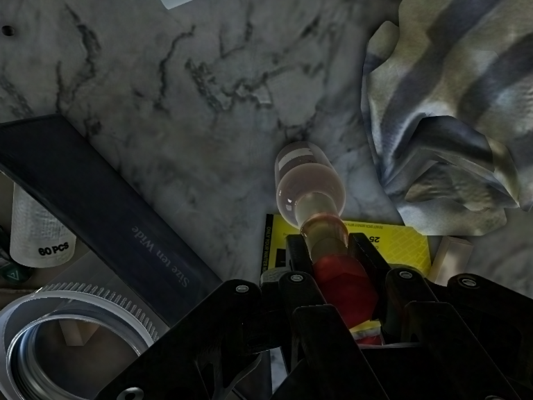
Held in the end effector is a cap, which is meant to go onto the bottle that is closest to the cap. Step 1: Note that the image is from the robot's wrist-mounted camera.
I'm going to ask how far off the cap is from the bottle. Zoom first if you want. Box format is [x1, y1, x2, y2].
[240, 170, 400, 330]
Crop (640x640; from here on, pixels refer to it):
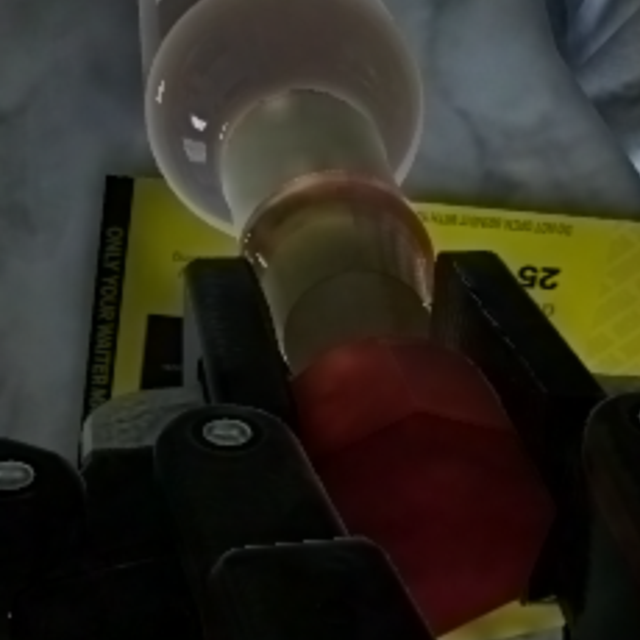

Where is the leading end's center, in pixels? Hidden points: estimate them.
[385, 443]

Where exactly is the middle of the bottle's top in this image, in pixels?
[357, 338]

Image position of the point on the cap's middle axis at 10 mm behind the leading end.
[410, 500]

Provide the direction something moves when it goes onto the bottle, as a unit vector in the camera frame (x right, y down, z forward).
[0.01, -0.33, 0.94]

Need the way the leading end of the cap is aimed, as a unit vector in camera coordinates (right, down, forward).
[-0.05, -0.32, 0.95]

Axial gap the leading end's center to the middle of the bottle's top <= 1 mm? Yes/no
no

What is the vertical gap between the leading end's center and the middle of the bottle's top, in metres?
0.0342

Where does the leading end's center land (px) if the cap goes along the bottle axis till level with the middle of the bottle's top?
[337, 291]

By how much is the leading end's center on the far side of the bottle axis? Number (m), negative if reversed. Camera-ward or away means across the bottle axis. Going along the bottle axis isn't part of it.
-0.0068

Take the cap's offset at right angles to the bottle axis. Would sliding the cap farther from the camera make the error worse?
No

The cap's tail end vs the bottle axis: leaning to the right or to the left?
right

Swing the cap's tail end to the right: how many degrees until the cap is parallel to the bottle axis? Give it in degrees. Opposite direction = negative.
-4

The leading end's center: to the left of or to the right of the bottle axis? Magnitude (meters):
0.0006 m left
